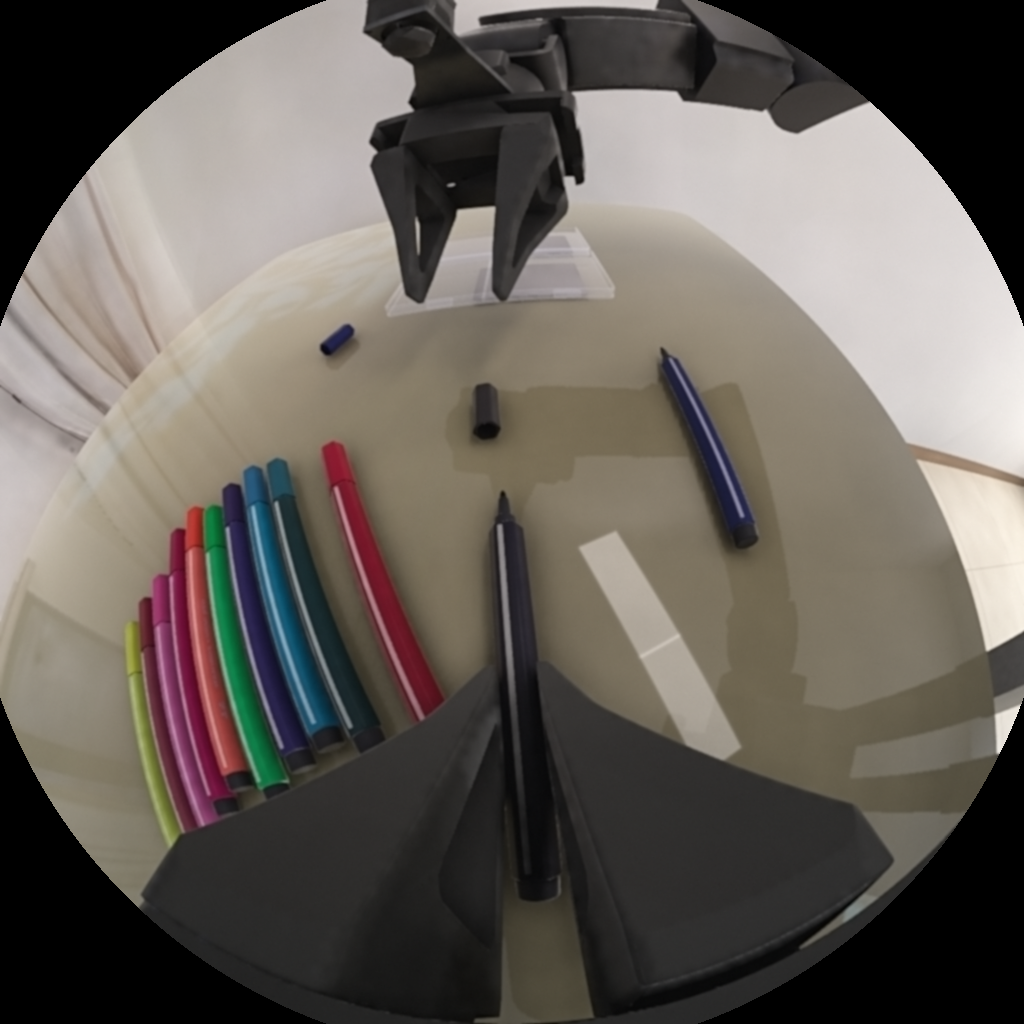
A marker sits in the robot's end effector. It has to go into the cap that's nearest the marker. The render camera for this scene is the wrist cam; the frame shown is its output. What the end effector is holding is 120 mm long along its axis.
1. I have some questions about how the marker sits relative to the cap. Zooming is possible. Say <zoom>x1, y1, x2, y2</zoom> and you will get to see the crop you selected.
<zoom>400, 370, 620, 590</zoom>
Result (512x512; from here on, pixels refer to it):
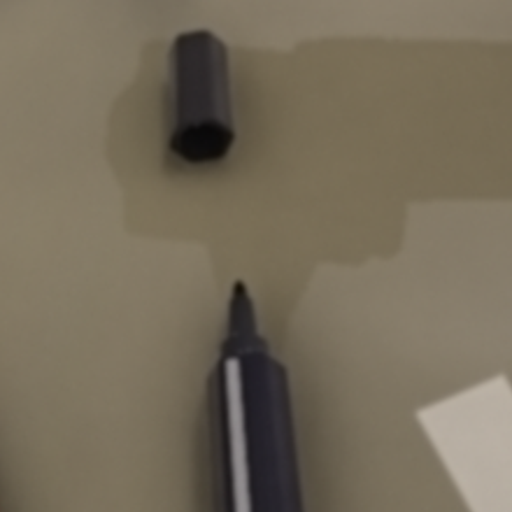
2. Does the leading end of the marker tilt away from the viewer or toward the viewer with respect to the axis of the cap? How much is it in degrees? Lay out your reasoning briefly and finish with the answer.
If it were straight, the marker would be seen about 52° from end-on
It's seen about 46° from end-on
Its tail end leans 52 - 46 = 6° toward the viewer, so its leading end points away from the viewer
Answer: 6° away
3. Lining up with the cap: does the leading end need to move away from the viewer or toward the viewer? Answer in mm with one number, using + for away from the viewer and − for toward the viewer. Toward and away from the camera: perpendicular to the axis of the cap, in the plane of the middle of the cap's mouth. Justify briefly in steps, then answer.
Leading end at (238, 280), cap at (202, 141)
Gap along the axis ≈ 31.0 mm
Pushed straight in, it lands at (226, 137)
Its miss has a component of 2.2 px toward the viewer
Scale that way ≈ 4.3 px/mm
Offset = 2.2 / 4.3 = 0.5 mm
Answer: 0.5
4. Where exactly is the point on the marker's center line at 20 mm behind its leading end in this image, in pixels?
(247, 388)
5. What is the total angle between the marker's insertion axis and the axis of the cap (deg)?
6
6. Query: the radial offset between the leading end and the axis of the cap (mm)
4.2
